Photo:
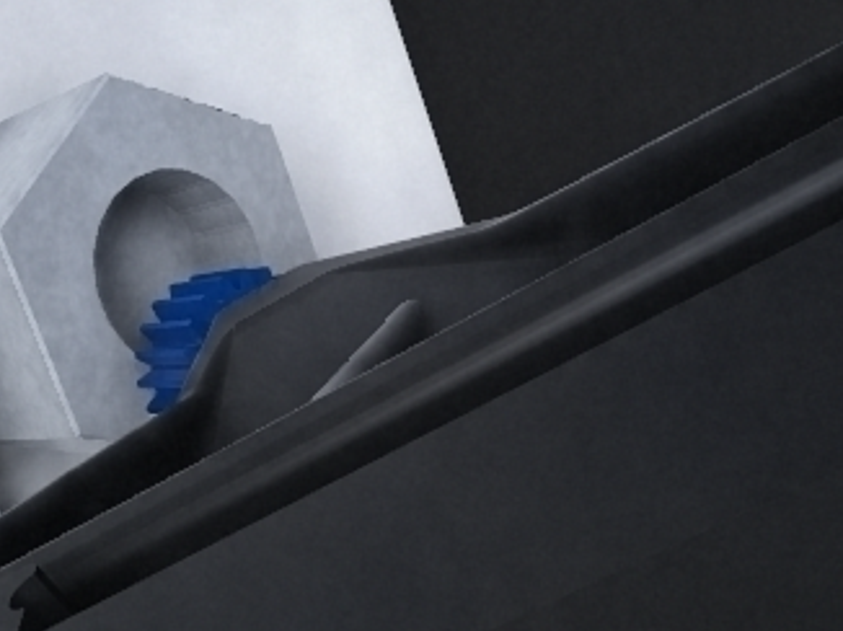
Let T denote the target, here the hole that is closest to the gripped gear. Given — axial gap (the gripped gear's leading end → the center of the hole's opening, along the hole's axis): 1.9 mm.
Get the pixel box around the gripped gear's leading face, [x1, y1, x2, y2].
[135, 274, 281, 451]
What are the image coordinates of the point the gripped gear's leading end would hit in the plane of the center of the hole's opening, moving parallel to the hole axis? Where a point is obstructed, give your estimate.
(202, 363)
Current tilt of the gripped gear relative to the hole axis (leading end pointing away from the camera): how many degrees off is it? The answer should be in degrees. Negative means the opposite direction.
1
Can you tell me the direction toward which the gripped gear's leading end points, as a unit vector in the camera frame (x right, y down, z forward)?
[-0.62, 0.02, 0.79]
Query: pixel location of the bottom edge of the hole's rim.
(199, 371)
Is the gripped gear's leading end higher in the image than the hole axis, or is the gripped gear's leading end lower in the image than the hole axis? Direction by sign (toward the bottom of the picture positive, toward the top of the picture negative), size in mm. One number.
11.9
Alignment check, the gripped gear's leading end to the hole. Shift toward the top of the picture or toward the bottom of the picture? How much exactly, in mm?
Up, 11.9 mm
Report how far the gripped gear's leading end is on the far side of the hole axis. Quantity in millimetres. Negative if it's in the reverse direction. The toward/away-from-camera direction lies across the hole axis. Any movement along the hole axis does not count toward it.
0.6
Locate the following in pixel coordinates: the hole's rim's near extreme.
(95, 282)
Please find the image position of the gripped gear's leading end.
(211, 362)
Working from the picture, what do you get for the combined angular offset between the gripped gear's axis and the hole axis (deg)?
2°
